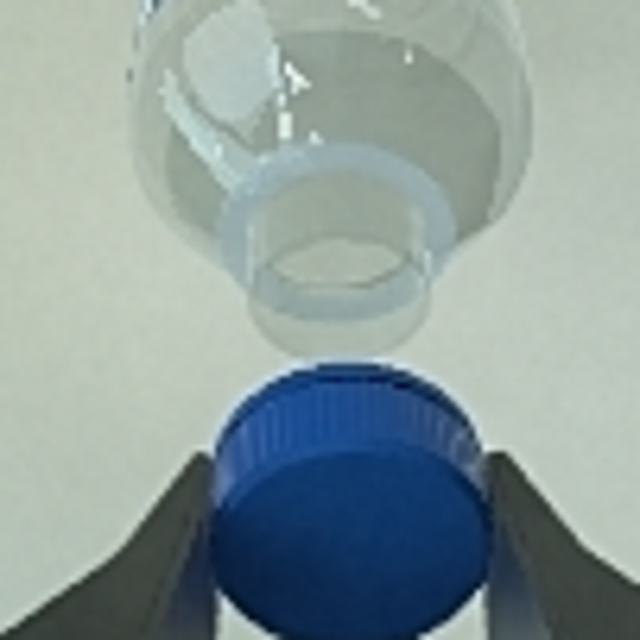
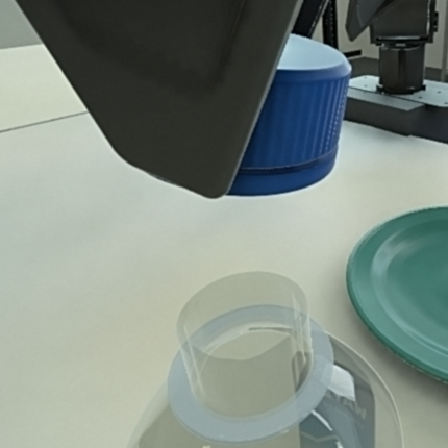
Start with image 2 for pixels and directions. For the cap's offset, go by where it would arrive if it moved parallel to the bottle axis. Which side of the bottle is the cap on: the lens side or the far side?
the lens side
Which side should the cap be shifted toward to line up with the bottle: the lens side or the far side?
the far side
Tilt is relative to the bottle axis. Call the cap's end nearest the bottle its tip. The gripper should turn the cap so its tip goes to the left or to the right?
So the tip goes to the right.
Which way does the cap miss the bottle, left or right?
right
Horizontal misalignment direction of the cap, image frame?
right
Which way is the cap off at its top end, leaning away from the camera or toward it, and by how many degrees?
Toward the camera, 5°
